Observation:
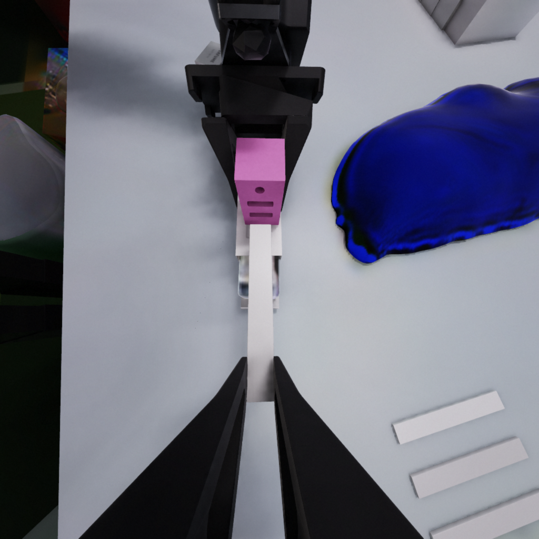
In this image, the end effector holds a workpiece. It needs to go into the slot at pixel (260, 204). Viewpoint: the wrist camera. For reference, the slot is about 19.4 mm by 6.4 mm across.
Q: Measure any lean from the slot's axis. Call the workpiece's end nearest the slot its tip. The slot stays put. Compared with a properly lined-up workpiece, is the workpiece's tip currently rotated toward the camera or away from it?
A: The tip is rotated 3.7° away from the camera.
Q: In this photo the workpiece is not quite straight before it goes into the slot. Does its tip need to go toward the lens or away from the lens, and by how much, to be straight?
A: Toward the lens, 3.7°
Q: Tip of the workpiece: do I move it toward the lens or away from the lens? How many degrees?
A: Toward the lens, 3.7°
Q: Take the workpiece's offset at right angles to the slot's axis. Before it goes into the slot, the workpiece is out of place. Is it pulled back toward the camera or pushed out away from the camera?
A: Pushed out
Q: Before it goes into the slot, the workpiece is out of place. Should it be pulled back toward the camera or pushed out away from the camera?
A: Pulled back
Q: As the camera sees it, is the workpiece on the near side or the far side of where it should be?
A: the far side
